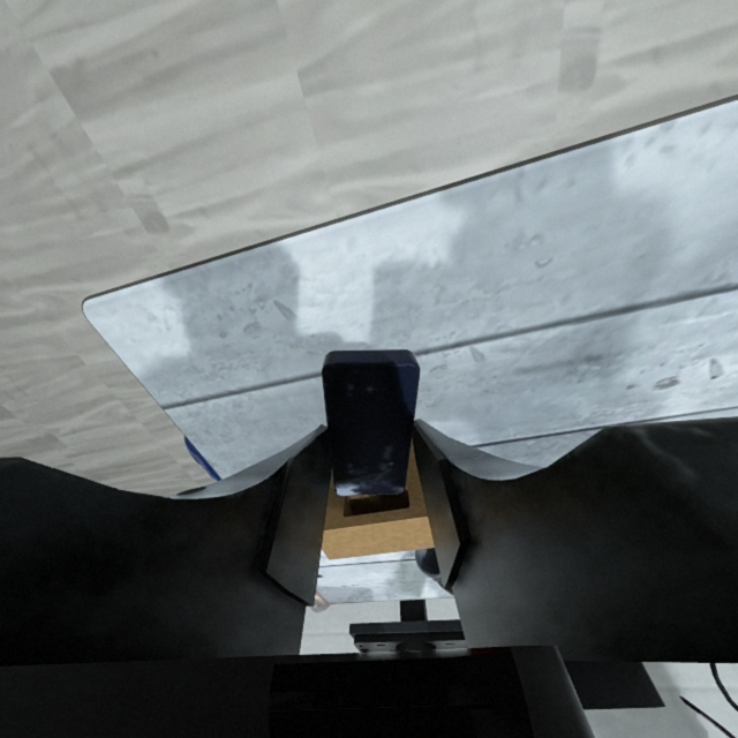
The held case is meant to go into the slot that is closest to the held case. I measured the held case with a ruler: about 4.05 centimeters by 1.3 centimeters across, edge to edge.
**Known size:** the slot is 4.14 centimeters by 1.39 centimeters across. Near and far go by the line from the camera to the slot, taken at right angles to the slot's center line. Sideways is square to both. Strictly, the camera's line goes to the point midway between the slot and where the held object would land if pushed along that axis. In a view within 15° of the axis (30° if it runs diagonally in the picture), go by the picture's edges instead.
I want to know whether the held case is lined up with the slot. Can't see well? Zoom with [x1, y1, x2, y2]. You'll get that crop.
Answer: [260, 300, 510, 550]
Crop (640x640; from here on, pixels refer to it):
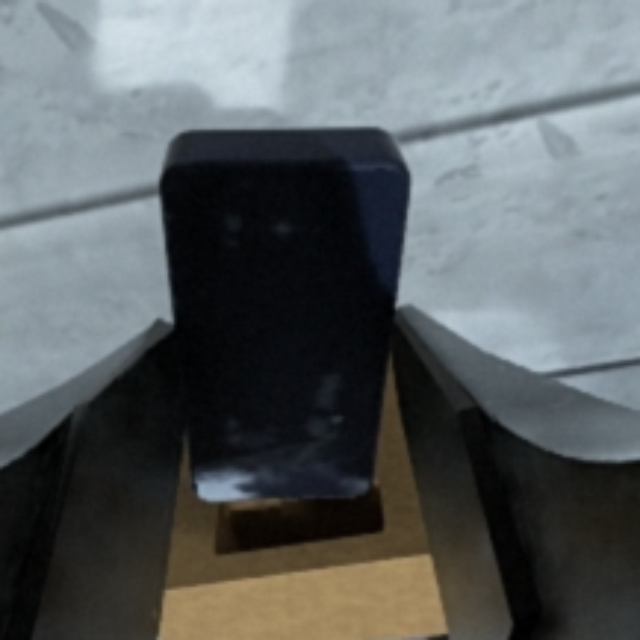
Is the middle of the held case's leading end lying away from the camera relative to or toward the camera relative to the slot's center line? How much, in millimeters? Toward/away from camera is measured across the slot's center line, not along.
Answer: 0 mm
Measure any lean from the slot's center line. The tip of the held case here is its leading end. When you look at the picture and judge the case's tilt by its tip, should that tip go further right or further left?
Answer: The tip should go further right.
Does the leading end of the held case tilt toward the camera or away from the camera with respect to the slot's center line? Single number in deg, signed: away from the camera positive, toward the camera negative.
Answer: 6
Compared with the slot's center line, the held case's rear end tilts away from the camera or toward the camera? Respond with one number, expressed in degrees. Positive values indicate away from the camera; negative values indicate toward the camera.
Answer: -6
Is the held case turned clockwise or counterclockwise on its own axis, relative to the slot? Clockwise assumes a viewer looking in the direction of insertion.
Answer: Counterclockwise
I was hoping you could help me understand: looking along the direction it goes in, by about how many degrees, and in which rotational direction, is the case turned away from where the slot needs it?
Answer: 3° counterclockwise
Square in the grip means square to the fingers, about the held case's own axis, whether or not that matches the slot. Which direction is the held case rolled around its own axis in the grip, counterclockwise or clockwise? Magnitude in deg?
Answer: 2° counterclockwise
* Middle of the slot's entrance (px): x=297, y=516
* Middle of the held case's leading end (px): x=281, y=475
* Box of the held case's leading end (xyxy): [197, 448, 367, 505]
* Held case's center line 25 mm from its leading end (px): x=282, y=401
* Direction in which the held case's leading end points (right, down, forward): [0.00, 0.86, 0.51]
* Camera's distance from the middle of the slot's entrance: 17.8 cm
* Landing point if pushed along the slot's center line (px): x=298, y=515
